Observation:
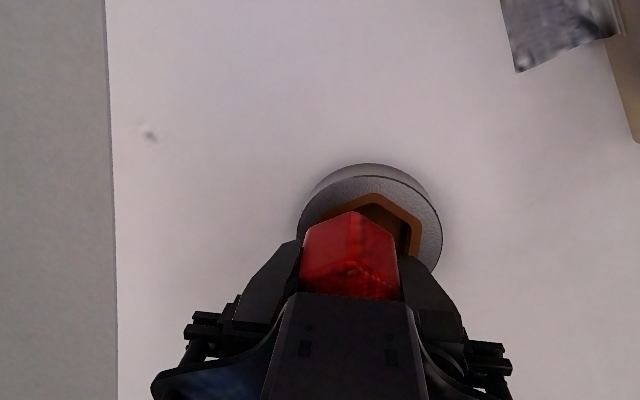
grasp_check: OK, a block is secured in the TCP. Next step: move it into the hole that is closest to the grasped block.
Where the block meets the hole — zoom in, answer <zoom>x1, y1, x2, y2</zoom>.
<zoom>250, 70, 490, 310</zoom>
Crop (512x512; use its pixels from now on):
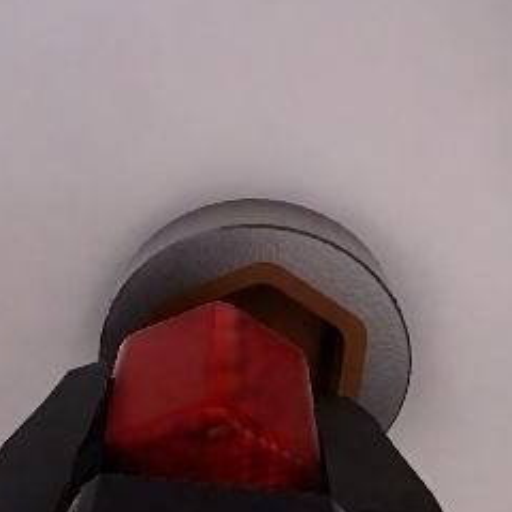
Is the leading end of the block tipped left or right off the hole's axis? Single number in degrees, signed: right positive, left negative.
0
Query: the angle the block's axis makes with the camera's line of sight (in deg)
32 degrees
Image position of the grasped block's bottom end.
(210, 388)
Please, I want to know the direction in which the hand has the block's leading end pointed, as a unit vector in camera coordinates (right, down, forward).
[0.10, -0.40, 0.91]
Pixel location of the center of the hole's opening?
(251, 370)
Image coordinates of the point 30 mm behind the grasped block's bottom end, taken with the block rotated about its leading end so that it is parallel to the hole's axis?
(203, 474)
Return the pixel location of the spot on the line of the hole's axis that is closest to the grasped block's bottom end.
(251, 402)
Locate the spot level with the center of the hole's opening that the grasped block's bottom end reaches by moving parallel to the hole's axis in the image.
(212, 357)
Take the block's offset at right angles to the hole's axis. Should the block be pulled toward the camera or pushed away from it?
pushed
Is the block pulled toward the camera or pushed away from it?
pulled
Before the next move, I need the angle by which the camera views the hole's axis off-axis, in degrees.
31 degrees
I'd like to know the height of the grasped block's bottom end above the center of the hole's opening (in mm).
13.6 mm
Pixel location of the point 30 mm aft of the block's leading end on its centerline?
(204, 474)
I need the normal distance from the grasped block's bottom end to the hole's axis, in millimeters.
9.7 mm
